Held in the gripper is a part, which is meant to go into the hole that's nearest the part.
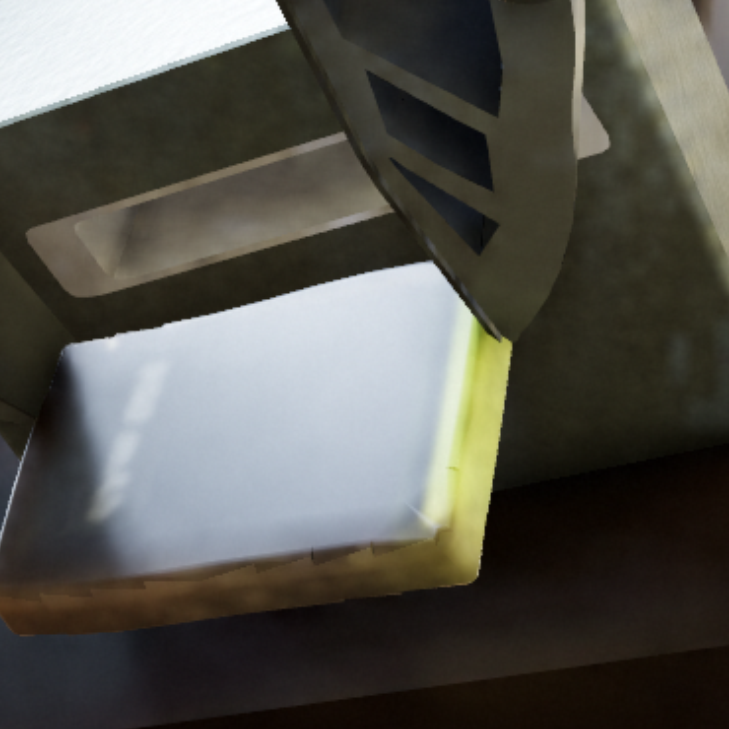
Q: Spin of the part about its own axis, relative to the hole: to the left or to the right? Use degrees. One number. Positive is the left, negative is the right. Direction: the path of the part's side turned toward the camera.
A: -1.1
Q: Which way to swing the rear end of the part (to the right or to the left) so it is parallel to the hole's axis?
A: left
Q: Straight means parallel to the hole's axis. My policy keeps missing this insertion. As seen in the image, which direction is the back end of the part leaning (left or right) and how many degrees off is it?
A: Right, 4.8 degrees
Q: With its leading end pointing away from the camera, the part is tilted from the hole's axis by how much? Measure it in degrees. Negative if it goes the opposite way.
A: -7.0
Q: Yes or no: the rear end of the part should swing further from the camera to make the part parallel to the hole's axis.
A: no
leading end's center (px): (270, 311)
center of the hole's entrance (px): (300, 192)
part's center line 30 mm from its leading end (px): (236, 529)
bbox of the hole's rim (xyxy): [70, 86, 553, 284]
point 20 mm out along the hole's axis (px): (271, 298)
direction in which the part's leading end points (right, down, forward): [0.13, -0.75, 0.64]
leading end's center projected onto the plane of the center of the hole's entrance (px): (301, 193)
